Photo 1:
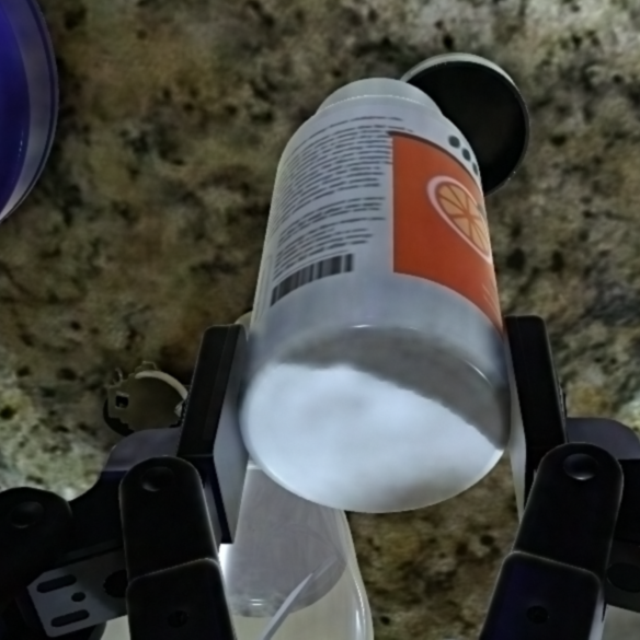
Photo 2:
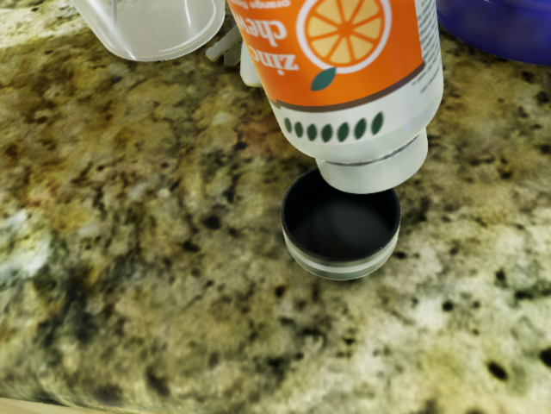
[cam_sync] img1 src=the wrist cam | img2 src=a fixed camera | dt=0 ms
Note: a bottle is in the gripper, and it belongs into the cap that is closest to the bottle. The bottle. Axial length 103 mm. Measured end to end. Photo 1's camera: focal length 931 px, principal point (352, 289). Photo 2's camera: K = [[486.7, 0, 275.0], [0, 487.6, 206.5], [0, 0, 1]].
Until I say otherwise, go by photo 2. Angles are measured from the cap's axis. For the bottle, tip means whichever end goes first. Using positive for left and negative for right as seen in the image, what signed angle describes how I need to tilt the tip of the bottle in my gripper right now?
13°
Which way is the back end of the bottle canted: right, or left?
It's canted left.
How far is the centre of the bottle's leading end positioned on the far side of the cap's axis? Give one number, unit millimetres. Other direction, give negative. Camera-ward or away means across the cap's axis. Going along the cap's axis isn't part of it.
18.5
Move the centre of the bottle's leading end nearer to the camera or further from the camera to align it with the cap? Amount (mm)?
Nearer, 18.5 mm
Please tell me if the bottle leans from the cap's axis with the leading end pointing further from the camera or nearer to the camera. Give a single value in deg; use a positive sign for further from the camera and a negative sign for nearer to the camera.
-7
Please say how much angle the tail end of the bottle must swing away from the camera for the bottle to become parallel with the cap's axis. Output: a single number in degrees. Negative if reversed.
-7
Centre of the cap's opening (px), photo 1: (456, 135)
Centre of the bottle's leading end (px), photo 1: (378, 141)
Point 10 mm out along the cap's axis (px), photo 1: (458, 145)
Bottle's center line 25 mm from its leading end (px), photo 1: (377, 192)
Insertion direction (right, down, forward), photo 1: [0.04, -0.42, 0.91]
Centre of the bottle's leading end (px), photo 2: (371, 153)
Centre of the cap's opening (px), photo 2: (339, 208)
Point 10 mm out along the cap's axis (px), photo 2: (339, 190)
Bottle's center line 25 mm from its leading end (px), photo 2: (356, 93)
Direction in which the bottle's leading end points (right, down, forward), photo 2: [0.32, 0.64, 0.69]
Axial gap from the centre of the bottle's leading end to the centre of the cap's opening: 6.7 mm
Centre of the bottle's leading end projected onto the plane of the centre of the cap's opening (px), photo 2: (370, 165)
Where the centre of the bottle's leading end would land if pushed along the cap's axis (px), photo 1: (378, 134)
